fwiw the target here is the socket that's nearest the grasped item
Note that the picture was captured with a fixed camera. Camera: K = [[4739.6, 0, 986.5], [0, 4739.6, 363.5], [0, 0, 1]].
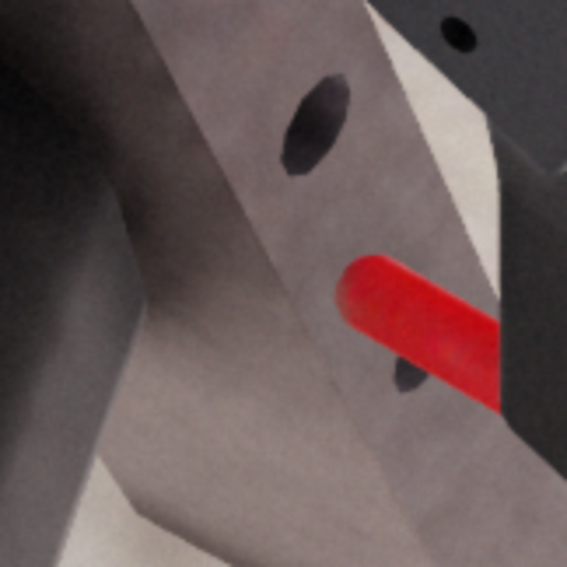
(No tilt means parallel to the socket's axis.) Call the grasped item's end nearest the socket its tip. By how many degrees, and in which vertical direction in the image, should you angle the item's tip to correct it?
3° down

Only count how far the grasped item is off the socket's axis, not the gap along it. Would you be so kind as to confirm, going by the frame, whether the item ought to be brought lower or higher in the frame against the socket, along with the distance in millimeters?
Higher, 9.7 mm
